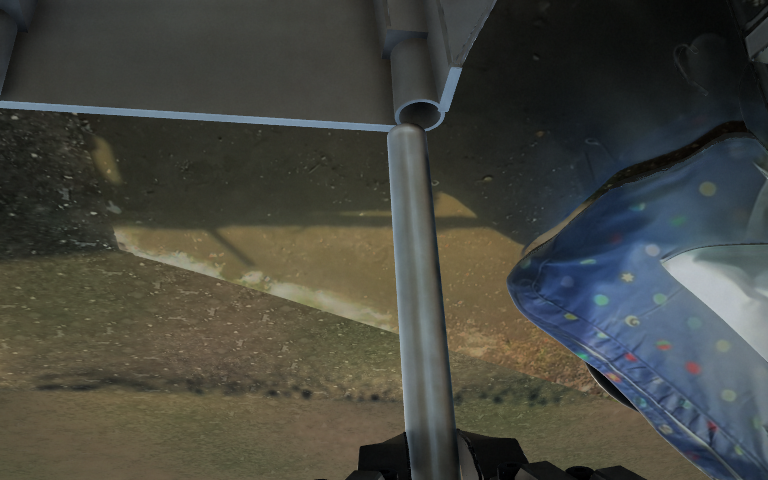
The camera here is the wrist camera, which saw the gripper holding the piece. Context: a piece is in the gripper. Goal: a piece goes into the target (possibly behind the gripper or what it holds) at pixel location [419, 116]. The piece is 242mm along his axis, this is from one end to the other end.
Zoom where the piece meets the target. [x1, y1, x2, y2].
[330, 60, 540, 270]
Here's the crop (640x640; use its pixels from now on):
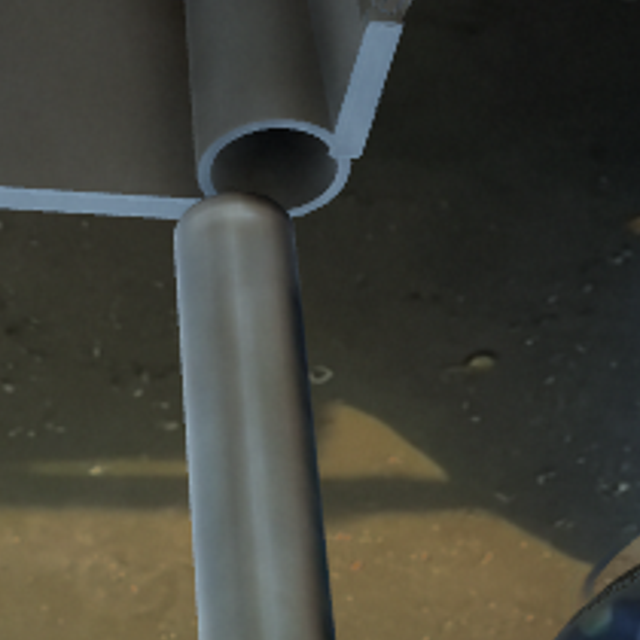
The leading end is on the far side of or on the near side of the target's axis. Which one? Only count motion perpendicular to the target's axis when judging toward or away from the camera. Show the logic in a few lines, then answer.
Leading end at [234, 232], target at [273, 171]
Gap along the axis ≈ 6.9 mm
Pushed straight in, it lands at [230, 187]
Its miss has a component of 12.4 px to the far side
Scale that way ≈ 5.48 px/mm
Offset = 12.4 / 5.48 = 2.3 mm
Answer: far side
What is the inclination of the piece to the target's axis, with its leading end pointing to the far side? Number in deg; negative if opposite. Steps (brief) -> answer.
Leading end at [234, 232]
50 mm back along its center line: [262, 577]
If it were straight, that would be at [261, 595]
The difference has a component of 16.4 px to the near side
At about 4.83 px/mm, that's 16.4 / 4.83 = 3.4 mm
Its tail end leans asin(3.4 / 50) = 4° that way, so its leading end points to the far side
Answer: 4
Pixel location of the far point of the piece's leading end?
[237, 273]
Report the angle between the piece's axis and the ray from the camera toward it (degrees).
47°
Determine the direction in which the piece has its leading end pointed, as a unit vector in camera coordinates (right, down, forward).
[-0.04, -0.81, 0.59]
